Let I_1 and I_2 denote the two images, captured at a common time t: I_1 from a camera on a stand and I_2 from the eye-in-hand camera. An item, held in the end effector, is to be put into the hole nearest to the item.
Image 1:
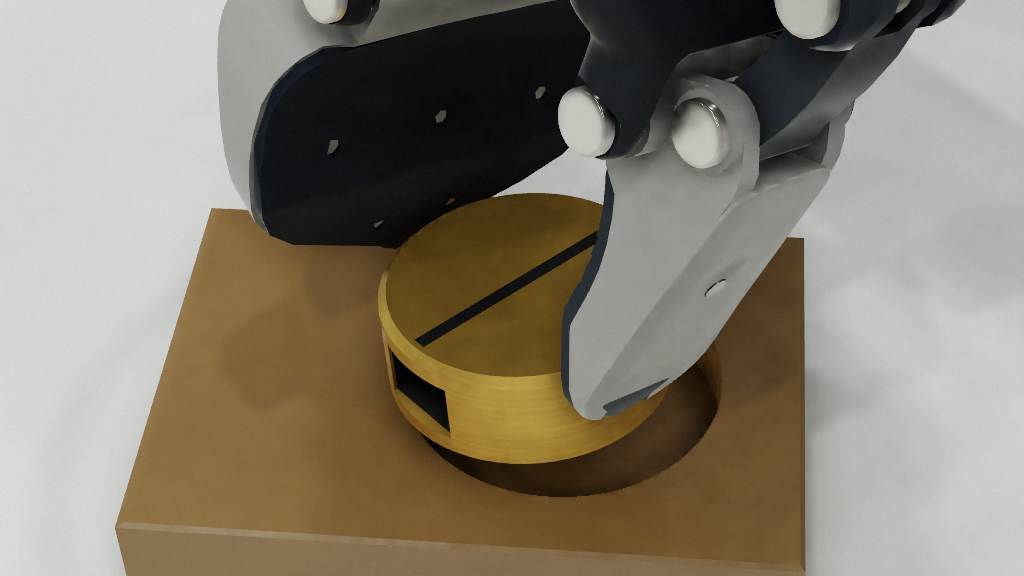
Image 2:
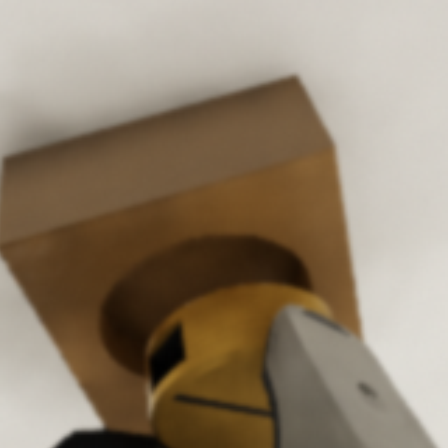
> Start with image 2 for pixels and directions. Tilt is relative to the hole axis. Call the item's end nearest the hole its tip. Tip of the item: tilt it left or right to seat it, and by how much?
Left by 3°

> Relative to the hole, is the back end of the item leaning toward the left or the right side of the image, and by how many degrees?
Toward the left side, 3 degrees

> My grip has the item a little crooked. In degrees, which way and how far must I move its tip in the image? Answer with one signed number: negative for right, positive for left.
3°

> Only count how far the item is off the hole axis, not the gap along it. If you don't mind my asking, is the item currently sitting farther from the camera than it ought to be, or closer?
farther

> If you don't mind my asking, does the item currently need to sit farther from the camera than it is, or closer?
closer

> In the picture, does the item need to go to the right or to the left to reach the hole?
It needs to go to the left.

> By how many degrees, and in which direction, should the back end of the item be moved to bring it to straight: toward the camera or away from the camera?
3°, toward the camera
